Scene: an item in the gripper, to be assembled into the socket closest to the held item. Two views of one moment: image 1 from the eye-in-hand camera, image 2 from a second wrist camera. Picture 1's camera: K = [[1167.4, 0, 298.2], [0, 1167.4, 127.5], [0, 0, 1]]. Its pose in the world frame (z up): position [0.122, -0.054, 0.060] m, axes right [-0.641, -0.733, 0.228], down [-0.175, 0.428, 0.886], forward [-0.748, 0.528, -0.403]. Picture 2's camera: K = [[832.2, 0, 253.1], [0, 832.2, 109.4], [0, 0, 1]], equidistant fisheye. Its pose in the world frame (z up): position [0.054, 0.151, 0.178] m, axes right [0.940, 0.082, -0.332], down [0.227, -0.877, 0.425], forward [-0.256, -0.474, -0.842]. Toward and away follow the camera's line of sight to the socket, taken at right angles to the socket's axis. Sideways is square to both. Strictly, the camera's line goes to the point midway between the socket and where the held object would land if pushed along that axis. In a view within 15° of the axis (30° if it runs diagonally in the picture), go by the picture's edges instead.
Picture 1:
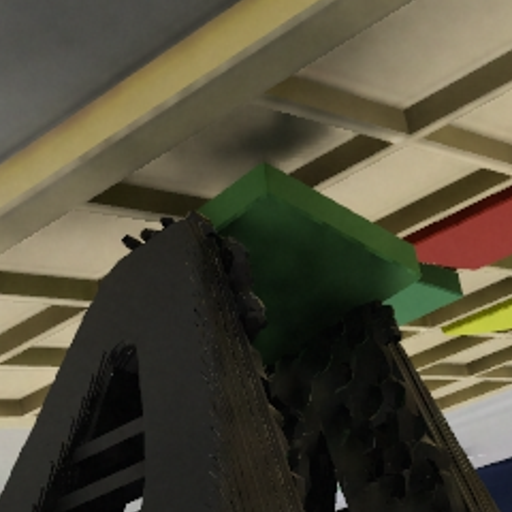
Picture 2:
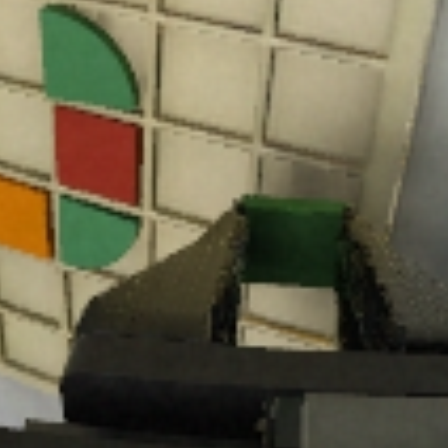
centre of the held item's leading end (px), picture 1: x=265, y=258
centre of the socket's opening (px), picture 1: x=243, y=171
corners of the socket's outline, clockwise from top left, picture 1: x=84, y=201, x=247, y=100, x=395, y=142, x=239, y=227
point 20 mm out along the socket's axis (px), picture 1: x=279, y=327
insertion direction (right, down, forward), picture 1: [-0.23, -0.89, 0.40]
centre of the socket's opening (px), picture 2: x=305, y=211
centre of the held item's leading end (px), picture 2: x=291, y=237
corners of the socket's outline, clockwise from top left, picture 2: x=259, y=153, x=365, y=179, x=349, y=267, x=250, y=240
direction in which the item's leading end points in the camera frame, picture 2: [0.04, -0.57, 0.82]
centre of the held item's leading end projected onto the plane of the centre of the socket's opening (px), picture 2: x=304, y=212
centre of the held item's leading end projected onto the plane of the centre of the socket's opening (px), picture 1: x=245, y=171
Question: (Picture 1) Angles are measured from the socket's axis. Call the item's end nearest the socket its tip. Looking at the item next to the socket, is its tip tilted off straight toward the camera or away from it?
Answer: Its tip is tilted off away from the camera.
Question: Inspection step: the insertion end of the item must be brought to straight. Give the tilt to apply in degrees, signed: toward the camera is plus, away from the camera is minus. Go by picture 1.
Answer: 17.8°
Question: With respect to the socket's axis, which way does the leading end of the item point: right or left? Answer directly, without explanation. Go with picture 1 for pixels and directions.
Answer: right
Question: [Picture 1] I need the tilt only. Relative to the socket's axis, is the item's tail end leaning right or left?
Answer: left
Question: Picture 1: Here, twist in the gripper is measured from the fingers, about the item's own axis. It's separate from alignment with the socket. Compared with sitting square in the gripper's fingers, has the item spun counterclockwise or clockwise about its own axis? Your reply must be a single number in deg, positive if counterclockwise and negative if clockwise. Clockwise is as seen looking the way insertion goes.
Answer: -0.6
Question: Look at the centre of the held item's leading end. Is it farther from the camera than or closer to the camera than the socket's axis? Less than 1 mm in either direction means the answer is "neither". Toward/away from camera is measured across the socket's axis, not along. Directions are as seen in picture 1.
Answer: neither
